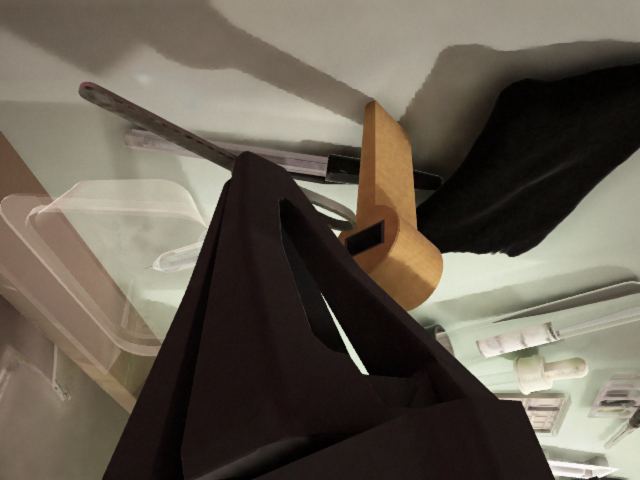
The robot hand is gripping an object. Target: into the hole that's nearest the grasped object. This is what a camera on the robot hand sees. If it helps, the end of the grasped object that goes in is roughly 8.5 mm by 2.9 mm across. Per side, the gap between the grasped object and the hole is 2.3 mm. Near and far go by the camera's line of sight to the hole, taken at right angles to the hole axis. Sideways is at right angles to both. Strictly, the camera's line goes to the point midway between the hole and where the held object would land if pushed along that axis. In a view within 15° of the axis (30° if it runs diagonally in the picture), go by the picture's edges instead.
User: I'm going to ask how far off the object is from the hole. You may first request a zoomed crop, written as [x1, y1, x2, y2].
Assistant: [290, 170, 410, 290]
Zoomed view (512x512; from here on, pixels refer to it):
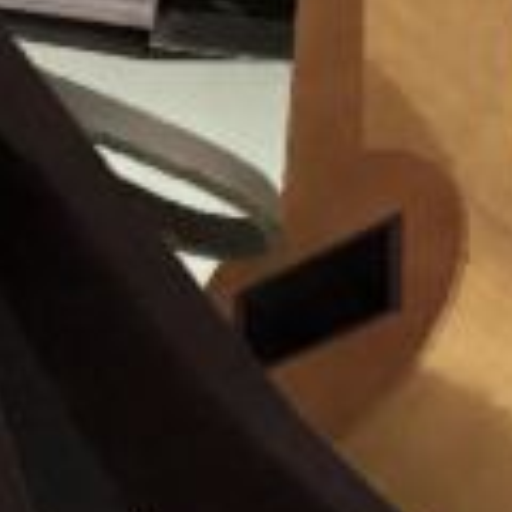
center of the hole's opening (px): (314, 300)
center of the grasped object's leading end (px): (267, 236)
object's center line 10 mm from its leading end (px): (170, 187)
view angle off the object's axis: 46 degrees
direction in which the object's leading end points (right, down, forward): [0.69, 0.31, 0.66]
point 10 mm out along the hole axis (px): (221, 226)
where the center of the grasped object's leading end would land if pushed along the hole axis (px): (307, 269)
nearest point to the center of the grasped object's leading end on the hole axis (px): (273, 267)

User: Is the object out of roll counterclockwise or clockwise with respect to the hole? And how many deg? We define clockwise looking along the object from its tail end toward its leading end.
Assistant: 2 degrees clockwise

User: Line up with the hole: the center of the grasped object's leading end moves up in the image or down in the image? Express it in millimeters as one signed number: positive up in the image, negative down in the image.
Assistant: -1.4

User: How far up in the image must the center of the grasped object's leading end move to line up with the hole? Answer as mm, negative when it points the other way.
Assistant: -1.4

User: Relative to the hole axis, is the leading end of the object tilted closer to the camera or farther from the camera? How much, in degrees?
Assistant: 10 degrees farther

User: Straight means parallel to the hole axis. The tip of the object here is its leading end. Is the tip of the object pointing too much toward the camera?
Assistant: No

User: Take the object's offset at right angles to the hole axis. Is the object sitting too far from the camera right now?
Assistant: Yes

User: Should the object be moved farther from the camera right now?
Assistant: No
